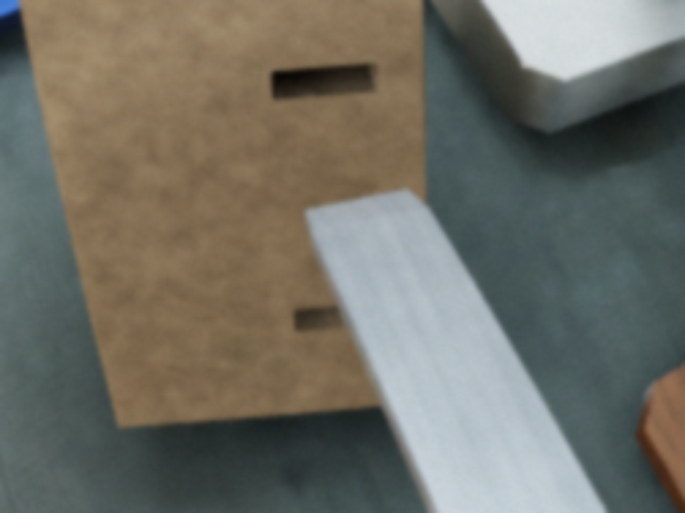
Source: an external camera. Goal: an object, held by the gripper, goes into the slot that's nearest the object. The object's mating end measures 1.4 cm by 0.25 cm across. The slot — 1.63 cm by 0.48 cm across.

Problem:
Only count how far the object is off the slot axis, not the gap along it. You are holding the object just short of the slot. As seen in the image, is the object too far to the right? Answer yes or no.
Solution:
Yes
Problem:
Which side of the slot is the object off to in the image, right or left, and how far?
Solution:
Right, 1.2 mm
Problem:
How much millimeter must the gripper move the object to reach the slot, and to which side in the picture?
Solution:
1.2 mm to the left
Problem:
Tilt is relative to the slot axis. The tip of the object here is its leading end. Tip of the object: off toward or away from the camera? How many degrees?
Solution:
Toward, 9°
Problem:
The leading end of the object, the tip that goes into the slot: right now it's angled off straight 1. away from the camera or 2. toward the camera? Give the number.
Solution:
2
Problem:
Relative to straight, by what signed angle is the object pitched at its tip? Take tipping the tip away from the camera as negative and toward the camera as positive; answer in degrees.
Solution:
+9°
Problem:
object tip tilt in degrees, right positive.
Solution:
-11
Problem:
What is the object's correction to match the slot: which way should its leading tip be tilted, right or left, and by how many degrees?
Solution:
Right, 11 degrees
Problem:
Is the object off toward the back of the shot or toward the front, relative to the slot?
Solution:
Toward the front
